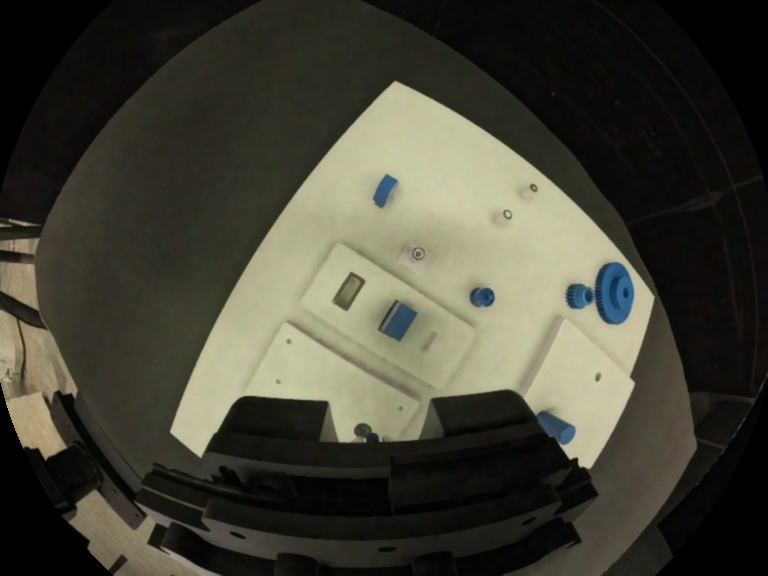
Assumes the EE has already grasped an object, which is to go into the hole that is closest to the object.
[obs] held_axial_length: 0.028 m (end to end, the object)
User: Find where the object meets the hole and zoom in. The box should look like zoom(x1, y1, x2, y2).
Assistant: zoom(310, 370, 410, 470)
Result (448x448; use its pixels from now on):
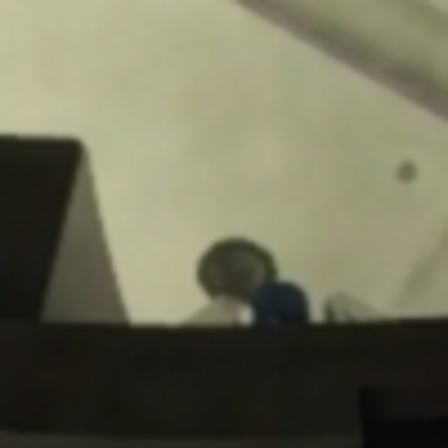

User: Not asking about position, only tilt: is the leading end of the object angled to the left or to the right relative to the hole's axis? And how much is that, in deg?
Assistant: Can't tell exactly from this view: somewhere between 19.0° left and 10.0° right. I'd look again from closer, or from another side.

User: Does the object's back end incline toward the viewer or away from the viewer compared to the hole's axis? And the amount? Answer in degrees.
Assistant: Unclear from this view: somewhere between 28.0° toward and 6.0° away. I'd look again from closer, or from another side.

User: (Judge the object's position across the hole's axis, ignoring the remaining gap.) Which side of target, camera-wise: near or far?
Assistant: Near.

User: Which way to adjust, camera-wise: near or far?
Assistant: Far.

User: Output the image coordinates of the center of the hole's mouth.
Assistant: (237, 273)

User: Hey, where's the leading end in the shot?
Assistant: (280, 303)

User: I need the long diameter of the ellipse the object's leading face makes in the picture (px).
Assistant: 58

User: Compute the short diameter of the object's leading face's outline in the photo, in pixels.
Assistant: 49

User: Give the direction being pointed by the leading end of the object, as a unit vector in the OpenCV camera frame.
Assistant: [-0.07, 0.08, 0.99]

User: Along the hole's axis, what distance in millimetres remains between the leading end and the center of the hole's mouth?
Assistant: 18 mm

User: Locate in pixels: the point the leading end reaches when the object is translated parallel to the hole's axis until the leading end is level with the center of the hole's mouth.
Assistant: (275, 253)

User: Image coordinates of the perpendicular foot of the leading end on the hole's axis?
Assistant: (238, 326)

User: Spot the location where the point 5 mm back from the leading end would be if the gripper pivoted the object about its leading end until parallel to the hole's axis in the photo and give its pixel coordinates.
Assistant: (281, 319)

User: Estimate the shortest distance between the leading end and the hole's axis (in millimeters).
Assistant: 7
